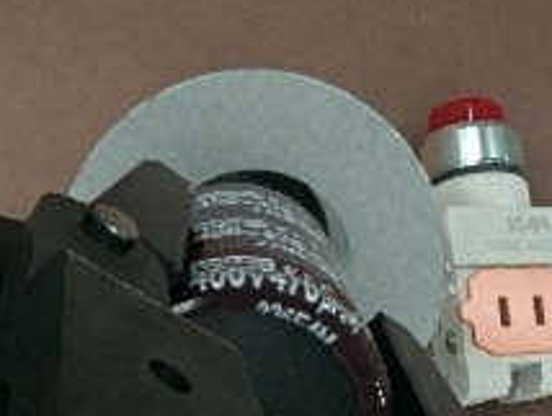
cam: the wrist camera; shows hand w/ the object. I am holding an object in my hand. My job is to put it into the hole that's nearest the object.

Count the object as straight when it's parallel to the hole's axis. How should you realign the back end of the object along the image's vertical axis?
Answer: Tilt it up
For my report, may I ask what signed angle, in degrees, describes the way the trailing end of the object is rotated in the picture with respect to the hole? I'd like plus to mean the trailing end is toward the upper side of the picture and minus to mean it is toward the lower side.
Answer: -7°
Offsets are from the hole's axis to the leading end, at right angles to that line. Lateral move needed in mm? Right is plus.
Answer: 4 mm
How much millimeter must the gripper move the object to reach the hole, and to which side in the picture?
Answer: 4 mm to the right
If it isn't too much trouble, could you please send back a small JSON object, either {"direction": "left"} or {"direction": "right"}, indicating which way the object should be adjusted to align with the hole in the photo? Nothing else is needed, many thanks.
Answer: {"direction": "right"}
